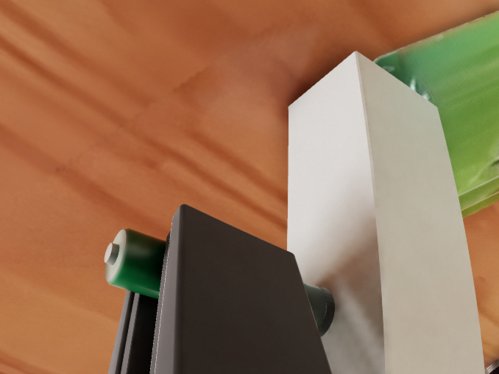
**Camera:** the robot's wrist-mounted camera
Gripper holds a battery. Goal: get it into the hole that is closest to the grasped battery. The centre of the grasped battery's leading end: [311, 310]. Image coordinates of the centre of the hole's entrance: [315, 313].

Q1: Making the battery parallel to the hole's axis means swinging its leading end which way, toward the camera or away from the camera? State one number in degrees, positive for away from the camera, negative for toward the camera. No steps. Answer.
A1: 1

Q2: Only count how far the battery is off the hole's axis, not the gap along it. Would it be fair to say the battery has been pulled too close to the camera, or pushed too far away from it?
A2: pushed

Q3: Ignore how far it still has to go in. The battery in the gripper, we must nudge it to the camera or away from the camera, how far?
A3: To the camera, 1 mm.

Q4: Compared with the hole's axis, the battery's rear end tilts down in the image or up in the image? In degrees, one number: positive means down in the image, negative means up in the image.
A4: 1

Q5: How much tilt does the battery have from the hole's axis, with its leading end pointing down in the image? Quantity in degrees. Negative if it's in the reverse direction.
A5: -1

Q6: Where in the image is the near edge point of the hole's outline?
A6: [333, 318]

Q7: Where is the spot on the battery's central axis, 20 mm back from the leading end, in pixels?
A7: [230, 290]

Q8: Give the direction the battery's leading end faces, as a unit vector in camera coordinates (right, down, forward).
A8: [0.85, 0.39, 0.35]

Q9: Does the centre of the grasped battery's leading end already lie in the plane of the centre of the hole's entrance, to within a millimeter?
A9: Yes

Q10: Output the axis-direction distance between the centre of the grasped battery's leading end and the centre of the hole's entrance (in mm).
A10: 1 mm

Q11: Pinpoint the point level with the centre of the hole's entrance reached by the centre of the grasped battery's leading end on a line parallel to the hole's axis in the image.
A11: [313, 311]
